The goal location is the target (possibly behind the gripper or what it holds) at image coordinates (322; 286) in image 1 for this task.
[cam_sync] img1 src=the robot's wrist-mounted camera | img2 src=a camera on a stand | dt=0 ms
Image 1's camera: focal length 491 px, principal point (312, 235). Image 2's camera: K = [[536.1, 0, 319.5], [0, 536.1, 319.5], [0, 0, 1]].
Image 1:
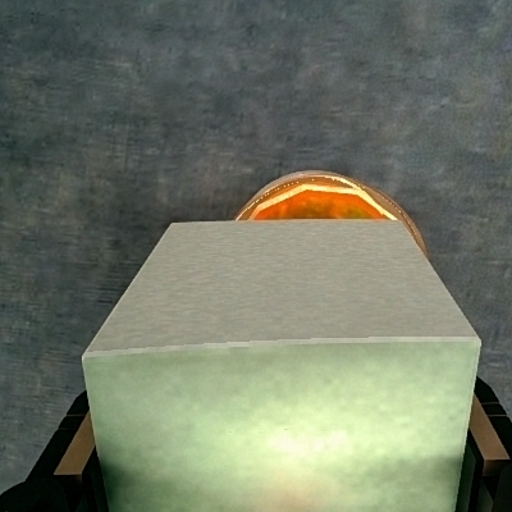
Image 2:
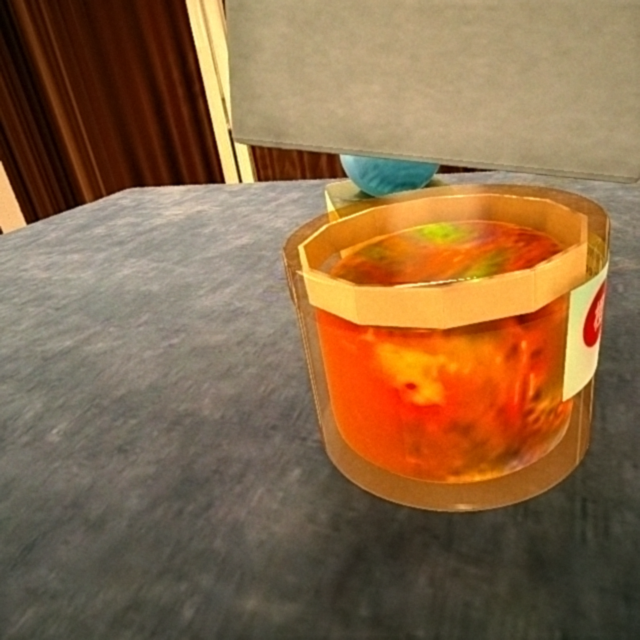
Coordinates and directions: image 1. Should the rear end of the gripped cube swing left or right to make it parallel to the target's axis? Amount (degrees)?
1° right
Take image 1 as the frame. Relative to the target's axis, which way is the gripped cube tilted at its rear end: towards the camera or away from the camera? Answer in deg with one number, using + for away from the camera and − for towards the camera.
11
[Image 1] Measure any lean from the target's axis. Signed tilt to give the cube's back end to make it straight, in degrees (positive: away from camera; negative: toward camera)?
-11°
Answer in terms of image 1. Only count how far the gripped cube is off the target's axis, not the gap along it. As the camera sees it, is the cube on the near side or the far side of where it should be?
the far side
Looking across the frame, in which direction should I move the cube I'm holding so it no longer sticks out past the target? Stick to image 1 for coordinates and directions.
To the right.
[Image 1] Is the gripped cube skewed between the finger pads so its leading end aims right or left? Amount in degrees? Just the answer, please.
0°
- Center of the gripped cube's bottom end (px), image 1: (289, 319)
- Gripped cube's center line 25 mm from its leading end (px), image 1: (289, 365)
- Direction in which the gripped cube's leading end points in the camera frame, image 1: [-0.04, -0.37, 0.93]
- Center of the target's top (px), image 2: (434, 222)
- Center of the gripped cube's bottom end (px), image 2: (437, 130)
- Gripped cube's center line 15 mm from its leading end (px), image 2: (447, 58)
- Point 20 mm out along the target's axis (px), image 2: (429, 147)
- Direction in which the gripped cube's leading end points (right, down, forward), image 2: [-0.03, 0.87, 0.49]
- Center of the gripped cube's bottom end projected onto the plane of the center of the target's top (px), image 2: (444, 237)
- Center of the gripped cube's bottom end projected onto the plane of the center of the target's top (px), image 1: (289, 297)
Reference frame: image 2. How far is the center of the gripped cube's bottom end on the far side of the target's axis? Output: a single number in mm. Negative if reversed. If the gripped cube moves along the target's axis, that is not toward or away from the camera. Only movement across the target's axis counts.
-13.2
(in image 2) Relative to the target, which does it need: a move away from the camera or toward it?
away
